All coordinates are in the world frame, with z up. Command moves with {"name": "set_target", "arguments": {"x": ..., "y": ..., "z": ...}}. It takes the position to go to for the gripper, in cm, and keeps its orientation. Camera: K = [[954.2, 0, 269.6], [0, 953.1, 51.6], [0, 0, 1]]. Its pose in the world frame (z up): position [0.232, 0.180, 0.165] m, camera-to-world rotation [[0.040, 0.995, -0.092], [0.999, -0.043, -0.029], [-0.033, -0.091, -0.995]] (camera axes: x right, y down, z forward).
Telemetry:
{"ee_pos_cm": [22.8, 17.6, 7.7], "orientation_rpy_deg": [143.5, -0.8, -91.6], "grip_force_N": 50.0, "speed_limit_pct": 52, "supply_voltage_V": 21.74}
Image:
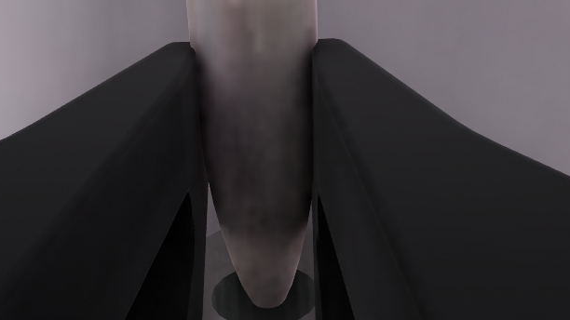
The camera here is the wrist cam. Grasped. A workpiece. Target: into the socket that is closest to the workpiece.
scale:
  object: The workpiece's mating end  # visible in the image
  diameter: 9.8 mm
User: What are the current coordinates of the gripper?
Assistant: [22.8, 17.6, 7.7]
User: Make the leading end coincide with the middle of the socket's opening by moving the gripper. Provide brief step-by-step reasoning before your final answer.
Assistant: Now at [22.8, 17.6, 7.7]
Move by [0.0, 0.0, -0.2]
x: 22.8 + 0.0 = 22.8
y: 17.6 + 0.0 = 17.6
z: 7.7 - 0.2 = 7.5
=> {"name": "set_target", "arguments": {"x": 22.8, "y": 17.6, "z": 7.5}}
